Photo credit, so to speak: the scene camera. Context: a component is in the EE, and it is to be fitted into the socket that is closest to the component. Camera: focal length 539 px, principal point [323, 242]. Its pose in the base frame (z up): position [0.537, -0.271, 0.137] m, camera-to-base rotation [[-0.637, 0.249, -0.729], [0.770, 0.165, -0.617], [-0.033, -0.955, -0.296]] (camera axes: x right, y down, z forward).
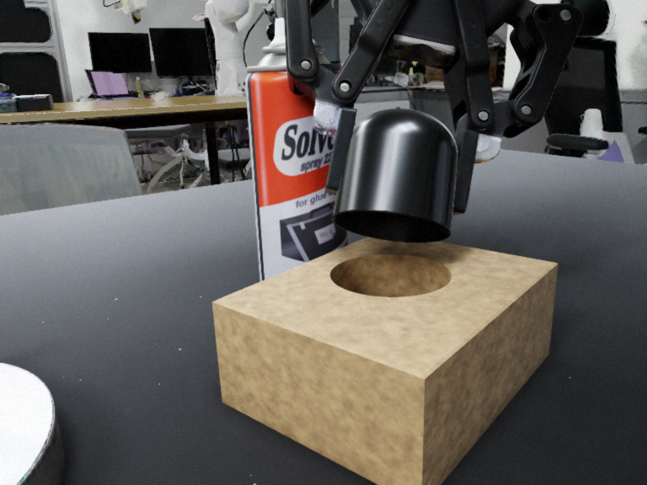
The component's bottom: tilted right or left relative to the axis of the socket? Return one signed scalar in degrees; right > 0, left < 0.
-7
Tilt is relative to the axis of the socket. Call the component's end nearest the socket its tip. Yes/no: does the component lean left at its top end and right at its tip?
no
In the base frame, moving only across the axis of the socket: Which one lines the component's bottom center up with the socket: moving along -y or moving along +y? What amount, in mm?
0 mm
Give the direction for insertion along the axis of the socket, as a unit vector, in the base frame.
[0.00, 0.00, -1.00]
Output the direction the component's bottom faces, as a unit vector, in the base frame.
[0.48, 0.16, -0.86]
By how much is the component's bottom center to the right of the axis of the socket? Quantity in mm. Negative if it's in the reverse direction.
0
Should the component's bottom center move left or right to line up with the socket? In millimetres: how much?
0 mm
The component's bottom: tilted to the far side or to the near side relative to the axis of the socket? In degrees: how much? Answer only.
near side, 29°
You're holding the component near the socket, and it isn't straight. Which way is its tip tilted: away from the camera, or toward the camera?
toward
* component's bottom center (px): [390, 228]
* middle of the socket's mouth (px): [390, 273]
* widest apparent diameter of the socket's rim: 121 px
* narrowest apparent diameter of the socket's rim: 43 px
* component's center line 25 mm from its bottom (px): [397, 175]
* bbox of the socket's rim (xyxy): [330, 254, 451, 297]
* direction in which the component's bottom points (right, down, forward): [-0.16, 0.97, -0.19]
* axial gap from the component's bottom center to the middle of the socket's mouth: 22 mm
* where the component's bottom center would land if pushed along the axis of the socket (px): [390, 273]
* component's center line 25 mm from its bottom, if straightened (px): [390, 172]
